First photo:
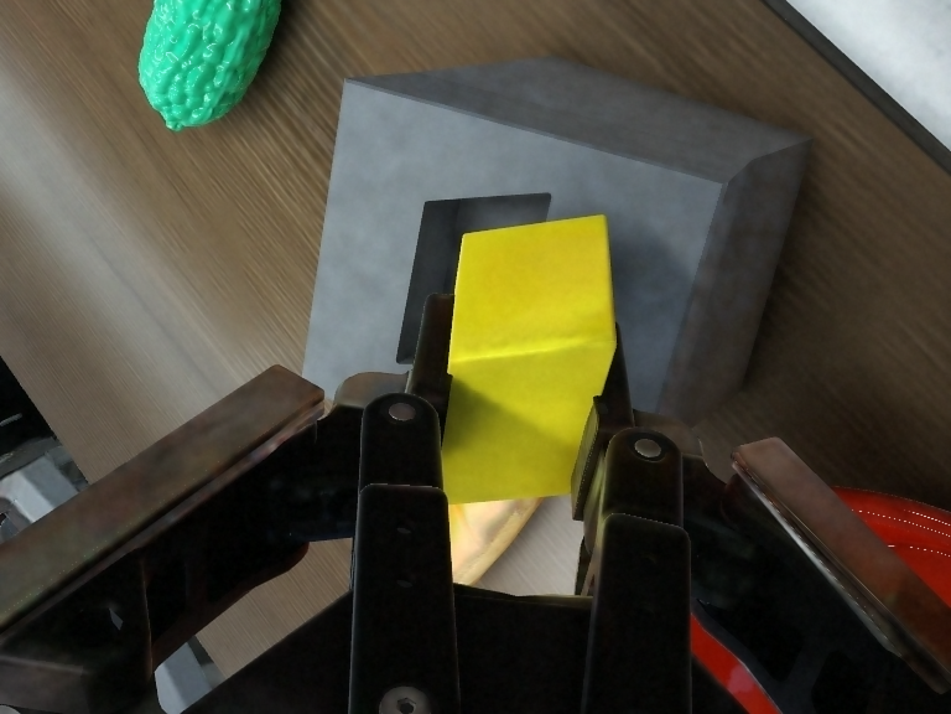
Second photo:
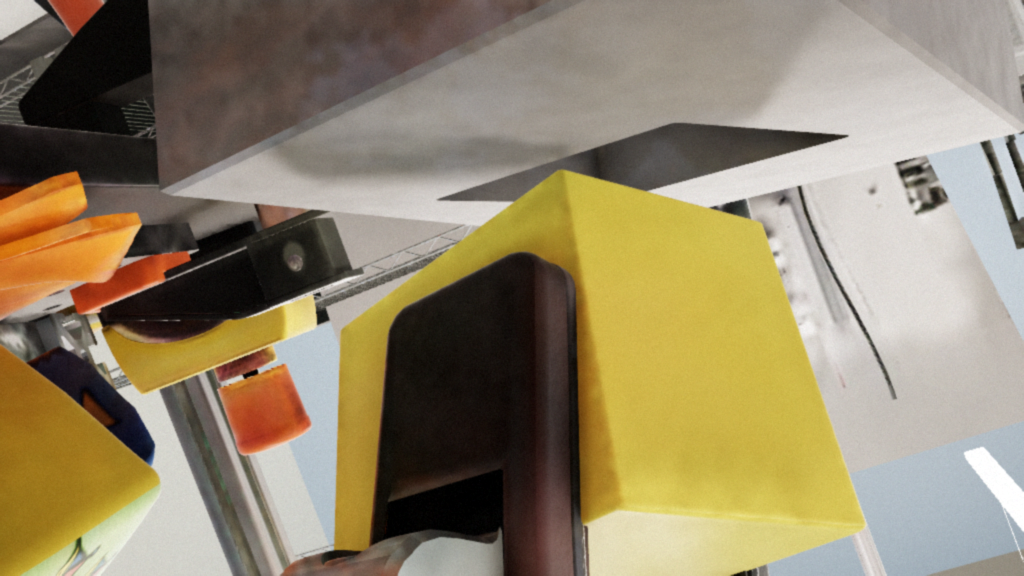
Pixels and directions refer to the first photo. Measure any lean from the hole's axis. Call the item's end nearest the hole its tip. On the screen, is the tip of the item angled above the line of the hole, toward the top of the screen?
Yes
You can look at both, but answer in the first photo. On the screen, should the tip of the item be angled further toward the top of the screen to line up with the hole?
No
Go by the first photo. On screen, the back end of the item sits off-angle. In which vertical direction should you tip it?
Up
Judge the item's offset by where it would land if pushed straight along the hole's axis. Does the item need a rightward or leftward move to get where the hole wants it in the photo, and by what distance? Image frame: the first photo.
Leftward, 17.0 mm
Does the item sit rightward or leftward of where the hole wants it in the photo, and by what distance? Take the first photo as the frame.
Rightward, 17.0 mm
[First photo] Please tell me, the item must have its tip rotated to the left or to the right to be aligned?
To the right.
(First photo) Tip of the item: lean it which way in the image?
Right
